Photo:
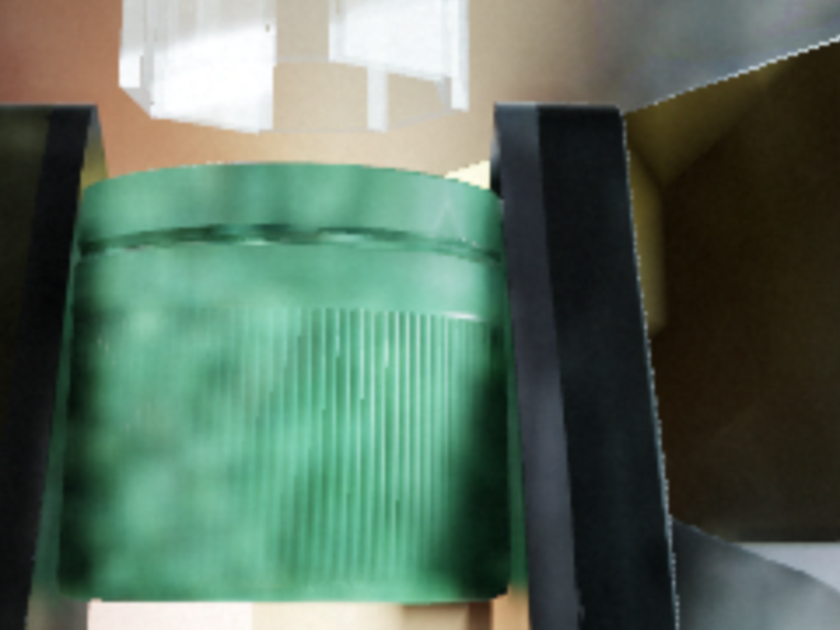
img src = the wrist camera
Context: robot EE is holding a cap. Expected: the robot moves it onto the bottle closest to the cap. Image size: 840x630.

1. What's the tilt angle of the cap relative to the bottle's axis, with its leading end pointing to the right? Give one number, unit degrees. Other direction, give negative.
0

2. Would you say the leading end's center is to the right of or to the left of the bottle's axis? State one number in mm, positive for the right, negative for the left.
0
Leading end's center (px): [290, 204]
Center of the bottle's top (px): [297, 97]
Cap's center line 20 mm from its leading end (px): [282, 578]
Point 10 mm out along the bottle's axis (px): [293, 274]
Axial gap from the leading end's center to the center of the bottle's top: 6 mm
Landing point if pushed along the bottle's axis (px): [293, 108]
